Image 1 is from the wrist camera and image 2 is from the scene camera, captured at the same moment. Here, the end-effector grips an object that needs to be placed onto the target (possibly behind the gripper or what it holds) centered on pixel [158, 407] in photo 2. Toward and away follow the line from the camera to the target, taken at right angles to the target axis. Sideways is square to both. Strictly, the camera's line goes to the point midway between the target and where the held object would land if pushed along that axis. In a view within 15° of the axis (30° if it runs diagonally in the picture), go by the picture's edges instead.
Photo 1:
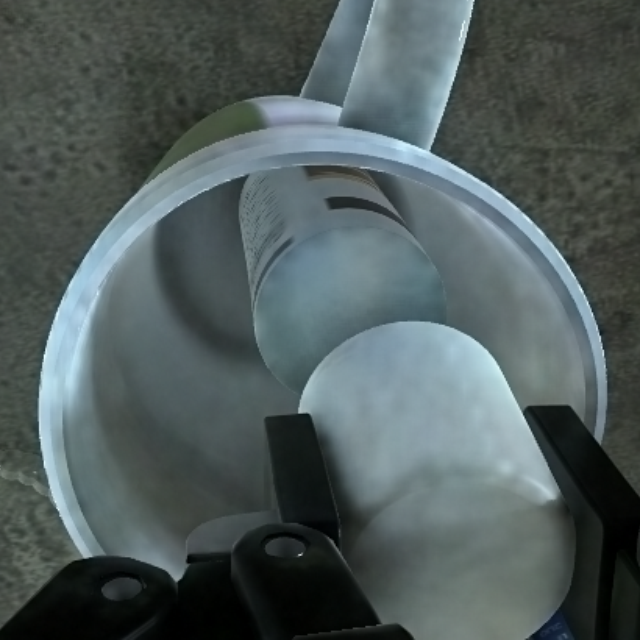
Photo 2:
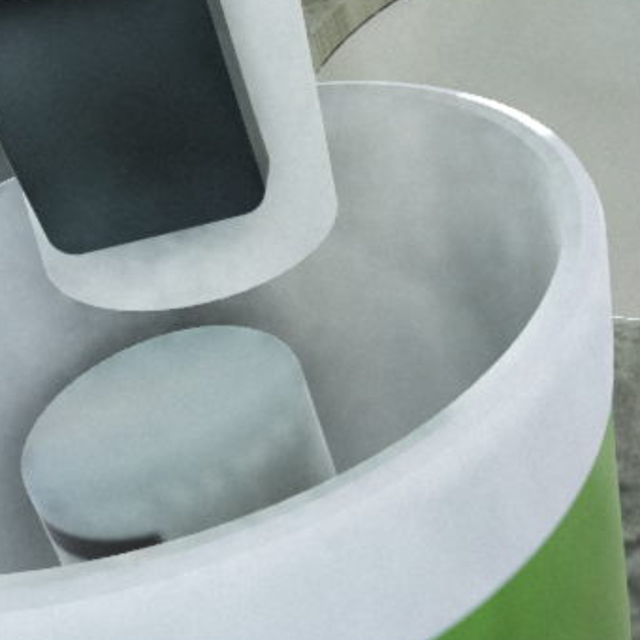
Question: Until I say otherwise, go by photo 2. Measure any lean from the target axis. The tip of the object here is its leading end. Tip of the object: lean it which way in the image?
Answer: Right
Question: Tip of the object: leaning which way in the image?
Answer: Left
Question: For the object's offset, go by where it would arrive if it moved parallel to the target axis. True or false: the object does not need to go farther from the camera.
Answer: True
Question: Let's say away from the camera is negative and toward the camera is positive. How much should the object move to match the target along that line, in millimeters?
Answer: +2.6 mm
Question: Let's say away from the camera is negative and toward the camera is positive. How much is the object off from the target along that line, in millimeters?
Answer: -2.6 mm
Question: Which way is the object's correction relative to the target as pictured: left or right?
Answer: Left
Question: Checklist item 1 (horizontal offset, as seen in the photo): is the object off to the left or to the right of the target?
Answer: Right
